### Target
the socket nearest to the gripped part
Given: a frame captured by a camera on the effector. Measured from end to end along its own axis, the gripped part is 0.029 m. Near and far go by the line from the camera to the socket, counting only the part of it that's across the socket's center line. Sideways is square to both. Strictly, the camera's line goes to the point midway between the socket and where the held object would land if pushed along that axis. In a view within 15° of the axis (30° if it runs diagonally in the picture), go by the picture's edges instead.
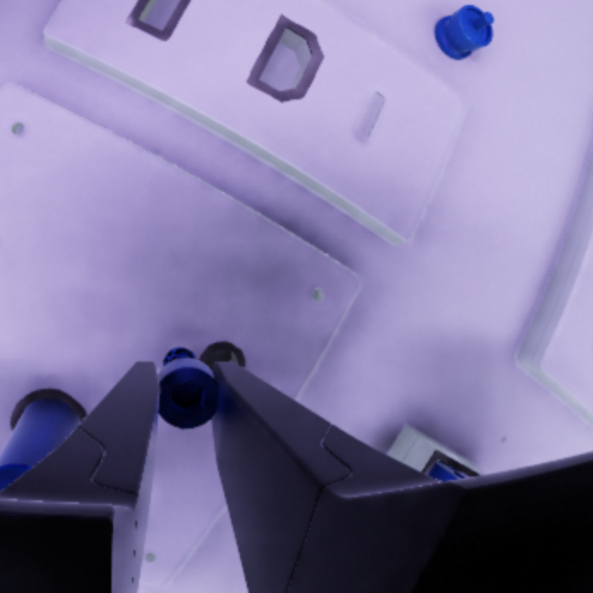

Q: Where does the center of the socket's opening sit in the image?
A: (222, 365)
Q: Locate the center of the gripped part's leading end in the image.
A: (180, 362)
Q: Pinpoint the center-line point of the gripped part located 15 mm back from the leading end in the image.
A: (182, 379)
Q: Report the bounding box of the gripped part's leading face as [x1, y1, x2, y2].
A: [163, 346, 196, 379]
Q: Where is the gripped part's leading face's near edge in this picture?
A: (172, 348)
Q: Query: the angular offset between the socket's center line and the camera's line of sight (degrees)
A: 17.7
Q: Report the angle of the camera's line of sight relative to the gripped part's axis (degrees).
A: 14.6
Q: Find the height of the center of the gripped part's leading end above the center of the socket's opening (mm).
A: 8.1
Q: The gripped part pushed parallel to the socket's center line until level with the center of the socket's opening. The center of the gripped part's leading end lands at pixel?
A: (177, 355)
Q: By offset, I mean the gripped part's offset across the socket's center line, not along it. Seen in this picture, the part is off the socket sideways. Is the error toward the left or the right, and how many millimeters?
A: Toward the left, 9.1 mm
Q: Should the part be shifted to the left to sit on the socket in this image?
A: No
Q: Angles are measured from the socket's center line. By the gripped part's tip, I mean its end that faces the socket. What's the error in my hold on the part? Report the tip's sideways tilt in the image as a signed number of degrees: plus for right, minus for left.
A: 2.8°
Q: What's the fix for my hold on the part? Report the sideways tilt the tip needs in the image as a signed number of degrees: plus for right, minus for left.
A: -2.8°
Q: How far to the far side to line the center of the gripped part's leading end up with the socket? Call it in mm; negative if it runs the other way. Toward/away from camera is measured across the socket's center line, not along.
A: 8.4
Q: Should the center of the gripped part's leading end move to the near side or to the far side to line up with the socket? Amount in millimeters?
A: 8.4 mm to the far side
